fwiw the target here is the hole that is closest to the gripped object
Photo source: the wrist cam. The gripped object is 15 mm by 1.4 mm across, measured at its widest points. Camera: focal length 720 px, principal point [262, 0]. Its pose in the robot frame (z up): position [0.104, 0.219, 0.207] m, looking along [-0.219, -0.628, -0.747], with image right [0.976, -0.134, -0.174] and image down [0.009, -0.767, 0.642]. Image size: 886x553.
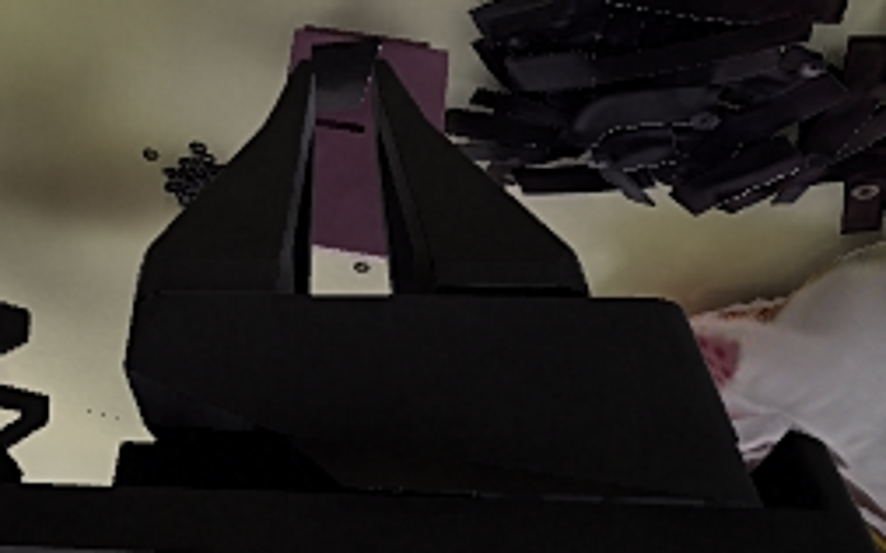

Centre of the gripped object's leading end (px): [333, 109]
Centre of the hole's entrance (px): [338, 125]
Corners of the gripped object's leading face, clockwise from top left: [307, 108], [359, 104], [360, 109], [307, 113]
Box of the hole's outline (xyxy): [312, 117, 365, 132]
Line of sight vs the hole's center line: 11.6 deg
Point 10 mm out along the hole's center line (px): [340, 118]
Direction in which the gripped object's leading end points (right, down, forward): [0.05, 0.38, 0.92]
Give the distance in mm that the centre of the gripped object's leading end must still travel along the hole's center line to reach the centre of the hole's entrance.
Hard to tell when looking along the axis: about 9 to 32 mm. A look from the side would settle it.
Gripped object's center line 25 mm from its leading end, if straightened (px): [337, 87]
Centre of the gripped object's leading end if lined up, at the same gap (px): [340, 116]
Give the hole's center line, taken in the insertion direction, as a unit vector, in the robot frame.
[-0.15, -0.87, -0.47]
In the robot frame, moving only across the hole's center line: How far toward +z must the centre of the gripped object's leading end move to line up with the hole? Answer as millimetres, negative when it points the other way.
1.6
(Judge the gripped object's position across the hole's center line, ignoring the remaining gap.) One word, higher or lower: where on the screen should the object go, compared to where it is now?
lower
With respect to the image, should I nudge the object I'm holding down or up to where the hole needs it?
down
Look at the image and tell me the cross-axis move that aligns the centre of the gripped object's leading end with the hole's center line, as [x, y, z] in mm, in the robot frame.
[2.1, -1.3, 1.6]
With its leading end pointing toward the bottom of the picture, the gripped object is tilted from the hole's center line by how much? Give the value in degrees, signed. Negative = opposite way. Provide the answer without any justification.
1.2
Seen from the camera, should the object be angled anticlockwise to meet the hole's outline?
No
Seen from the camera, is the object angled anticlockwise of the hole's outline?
Yes
